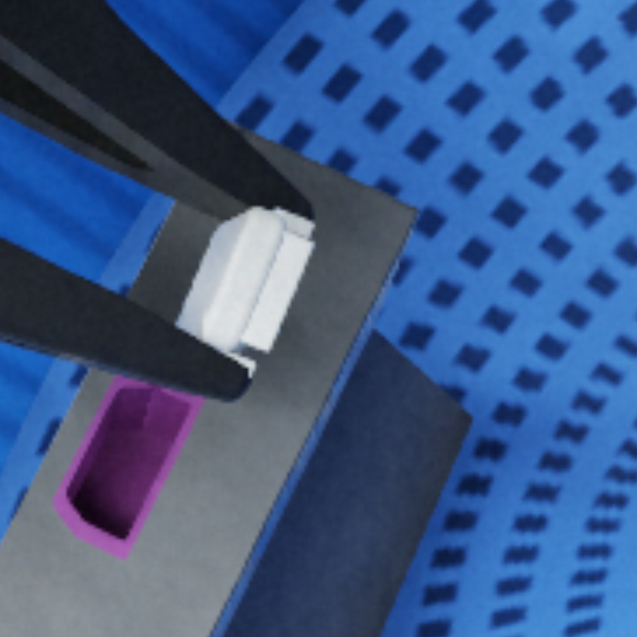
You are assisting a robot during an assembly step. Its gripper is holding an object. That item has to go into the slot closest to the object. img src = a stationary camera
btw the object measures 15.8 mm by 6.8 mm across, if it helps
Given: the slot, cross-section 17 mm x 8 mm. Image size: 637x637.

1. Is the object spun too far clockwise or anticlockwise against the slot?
anticlockwise

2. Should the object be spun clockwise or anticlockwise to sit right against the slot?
clockwise

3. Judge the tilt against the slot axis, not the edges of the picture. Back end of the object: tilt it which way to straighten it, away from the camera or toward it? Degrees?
Away from the camera, 16°

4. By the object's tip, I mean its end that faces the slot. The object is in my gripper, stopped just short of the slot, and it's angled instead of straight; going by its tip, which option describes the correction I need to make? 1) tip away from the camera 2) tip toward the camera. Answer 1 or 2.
2

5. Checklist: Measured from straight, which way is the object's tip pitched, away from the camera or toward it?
The tip is pitched 16° away from the camera.

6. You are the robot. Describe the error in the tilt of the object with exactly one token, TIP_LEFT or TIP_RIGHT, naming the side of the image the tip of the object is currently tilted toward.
TIP_LEFT

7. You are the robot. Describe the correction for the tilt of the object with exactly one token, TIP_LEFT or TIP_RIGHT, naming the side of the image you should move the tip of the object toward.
TIP_RIGHT

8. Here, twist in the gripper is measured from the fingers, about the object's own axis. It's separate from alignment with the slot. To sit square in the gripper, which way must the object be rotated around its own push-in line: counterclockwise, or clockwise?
It must be rotated clockwise, by 2 degrees.

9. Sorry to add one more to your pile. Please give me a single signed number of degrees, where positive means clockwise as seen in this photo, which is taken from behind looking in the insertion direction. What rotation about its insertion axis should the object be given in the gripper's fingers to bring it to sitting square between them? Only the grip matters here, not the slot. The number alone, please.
2

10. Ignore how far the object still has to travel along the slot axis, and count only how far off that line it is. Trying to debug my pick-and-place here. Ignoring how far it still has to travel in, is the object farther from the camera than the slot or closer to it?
Farther

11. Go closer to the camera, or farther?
Closer.

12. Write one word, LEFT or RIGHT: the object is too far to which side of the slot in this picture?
RIGHT
